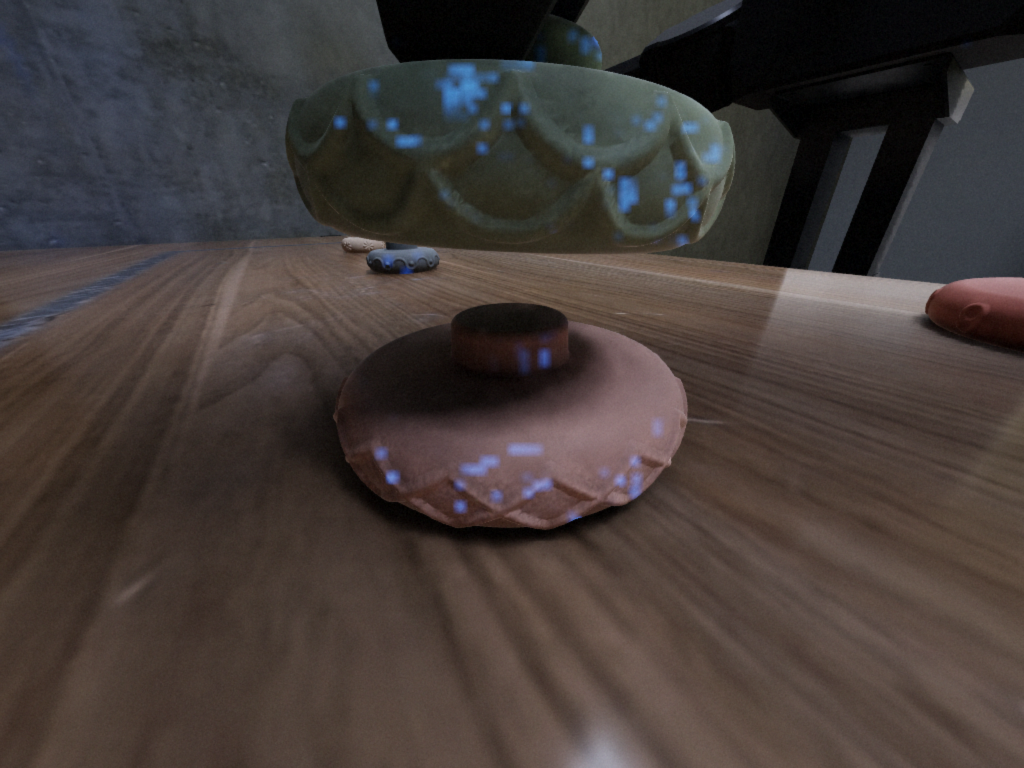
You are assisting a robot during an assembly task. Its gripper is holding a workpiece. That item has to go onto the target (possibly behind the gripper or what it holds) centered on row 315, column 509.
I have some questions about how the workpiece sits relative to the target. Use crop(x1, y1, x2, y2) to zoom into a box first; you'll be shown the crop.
crop(260, 0, 860, 600)
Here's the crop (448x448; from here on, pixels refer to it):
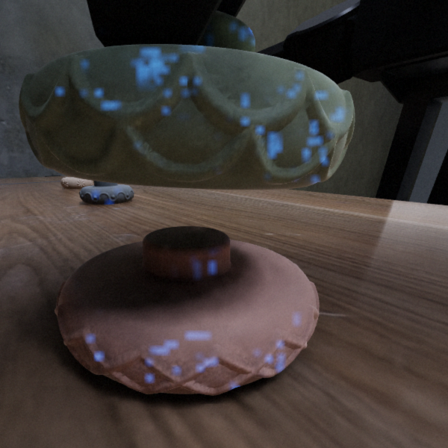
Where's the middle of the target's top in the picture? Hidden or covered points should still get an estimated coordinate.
(186, 235)
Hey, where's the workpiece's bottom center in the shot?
(186, 176)
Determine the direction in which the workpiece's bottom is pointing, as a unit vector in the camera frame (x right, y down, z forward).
[-0.04, 0.89, 0.45]
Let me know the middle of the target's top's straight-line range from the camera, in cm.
7.6 cm
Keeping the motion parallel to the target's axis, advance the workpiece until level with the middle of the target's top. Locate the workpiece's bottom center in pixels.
(187, 239)
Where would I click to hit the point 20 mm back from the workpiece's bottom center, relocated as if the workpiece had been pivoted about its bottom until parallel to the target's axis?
(185, 75)
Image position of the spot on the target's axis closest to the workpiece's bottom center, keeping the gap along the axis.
(185, 175)
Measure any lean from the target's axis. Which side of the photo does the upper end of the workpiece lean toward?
The right.
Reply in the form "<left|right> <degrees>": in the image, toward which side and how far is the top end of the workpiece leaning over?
right 3
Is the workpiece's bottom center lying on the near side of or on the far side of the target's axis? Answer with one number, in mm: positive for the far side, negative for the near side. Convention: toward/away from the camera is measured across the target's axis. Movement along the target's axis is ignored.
-4.0
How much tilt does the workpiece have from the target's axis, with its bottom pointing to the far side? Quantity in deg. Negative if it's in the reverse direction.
0
